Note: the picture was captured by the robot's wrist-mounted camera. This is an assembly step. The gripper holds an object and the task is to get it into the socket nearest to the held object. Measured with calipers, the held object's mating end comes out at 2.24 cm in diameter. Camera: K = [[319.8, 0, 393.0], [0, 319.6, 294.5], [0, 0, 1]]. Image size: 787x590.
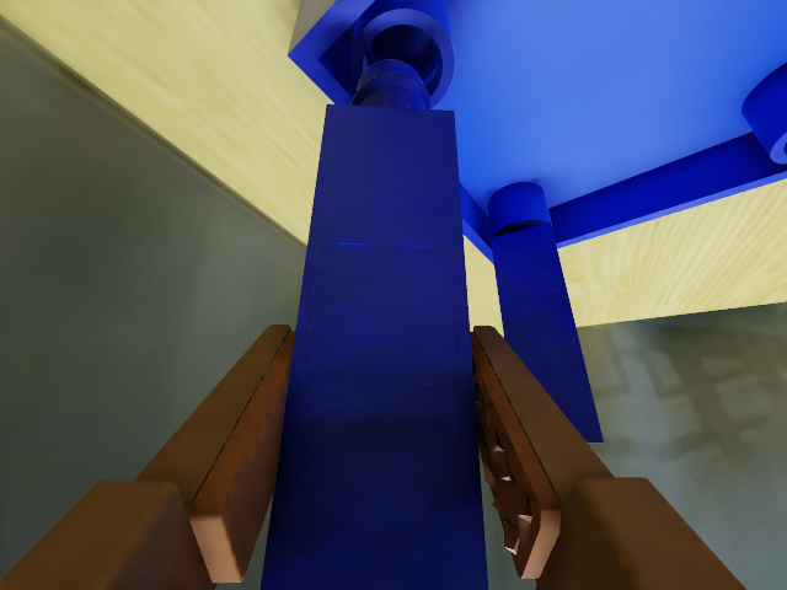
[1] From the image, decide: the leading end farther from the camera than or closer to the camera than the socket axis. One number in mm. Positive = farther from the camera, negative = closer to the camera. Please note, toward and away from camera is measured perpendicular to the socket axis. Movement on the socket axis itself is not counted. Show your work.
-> Leading end at (390,93), socket at (402,71)
Gap along the axis ≈ 8.3 mm
Pushed straight in, it lands at (390,76)
Its miss has a component of 4.7 px farther from the camera
Scale that way ≈ 3.37 px/mm
Offset = 4.7 / 3.37 = 1.4 mm
Answer: 1.4
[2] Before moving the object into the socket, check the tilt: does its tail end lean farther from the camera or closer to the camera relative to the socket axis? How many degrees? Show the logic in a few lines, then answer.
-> Leading end at (390,93)
50 mm back along its center line: (385,235)
If it were straight, that would be at (387,229)
The difference has a component of 6.1 px farther from the camera
At about 2.47 px/mm, that's 6.1 / 2.47 = 2.5 mm
Its tail end leans asin(2.5 / 50) = 3° that way, so its leading end points closer to the camera
Answer: 3° farther
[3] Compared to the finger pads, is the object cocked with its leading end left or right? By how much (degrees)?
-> 1° right
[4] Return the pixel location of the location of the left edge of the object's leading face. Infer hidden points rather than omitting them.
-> (356,92)
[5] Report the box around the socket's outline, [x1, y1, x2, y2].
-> [362, 24, 442, 109]
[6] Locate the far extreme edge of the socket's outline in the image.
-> (401,109)
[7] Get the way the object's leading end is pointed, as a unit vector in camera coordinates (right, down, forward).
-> [0.02, -0.93, 0.37]
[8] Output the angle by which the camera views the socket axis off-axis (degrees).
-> 30
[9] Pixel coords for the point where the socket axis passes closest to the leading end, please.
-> (402,88)
